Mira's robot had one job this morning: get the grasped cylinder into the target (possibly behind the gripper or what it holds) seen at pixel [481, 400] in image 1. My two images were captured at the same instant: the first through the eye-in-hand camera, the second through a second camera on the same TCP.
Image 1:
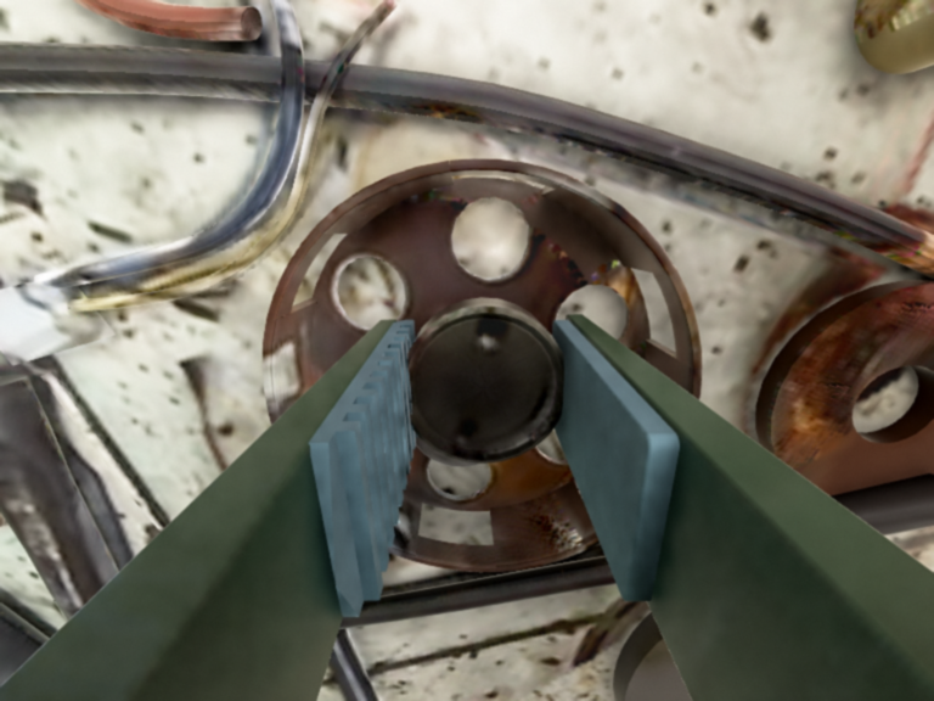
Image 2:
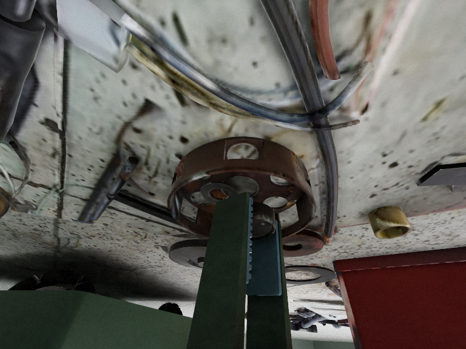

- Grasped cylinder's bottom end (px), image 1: x=481, y=371
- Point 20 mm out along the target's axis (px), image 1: x=484, y=449
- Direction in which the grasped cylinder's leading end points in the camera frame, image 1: [0.01, -0.30, 0.95]
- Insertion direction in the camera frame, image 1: [0.01, -0.30, 0.95]
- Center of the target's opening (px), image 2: x=240, y=215
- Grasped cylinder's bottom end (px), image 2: x=249, y=214
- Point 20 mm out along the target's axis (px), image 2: x=239, y=244
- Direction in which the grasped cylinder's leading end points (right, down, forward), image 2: [0.05, -0.76, 0.65]
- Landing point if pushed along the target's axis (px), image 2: x=249, y=213
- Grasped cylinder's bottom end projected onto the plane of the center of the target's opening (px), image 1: x=481, y=369
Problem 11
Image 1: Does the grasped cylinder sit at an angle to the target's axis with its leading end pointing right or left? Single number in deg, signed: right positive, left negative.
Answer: 0.0
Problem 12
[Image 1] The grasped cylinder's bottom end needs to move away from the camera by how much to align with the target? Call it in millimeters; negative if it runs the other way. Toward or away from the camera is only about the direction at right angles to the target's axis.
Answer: 7.5
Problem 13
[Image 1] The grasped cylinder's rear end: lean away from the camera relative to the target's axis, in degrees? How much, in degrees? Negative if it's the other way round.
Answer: -0.1
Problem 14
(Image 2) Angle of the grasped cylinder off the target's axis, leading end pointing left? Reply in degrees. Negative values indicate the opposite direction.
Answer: 0.0
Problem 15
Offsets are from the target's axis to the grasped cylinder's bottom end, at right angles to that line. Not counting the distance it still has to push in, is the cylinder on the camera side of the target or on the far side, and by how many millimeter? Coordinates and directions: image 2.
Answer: On the camera side, 4.2 mm.
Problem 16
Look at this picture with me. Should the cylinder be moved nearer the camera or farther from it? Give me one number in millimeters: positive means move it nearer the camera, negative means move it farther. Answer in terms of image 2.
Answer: -4.2 mm
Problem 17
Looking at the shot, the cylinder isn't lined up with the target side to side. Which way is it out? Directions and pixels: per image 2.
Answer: Right
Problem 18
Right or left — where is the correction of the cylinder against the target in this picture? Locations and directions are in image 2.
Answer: Left
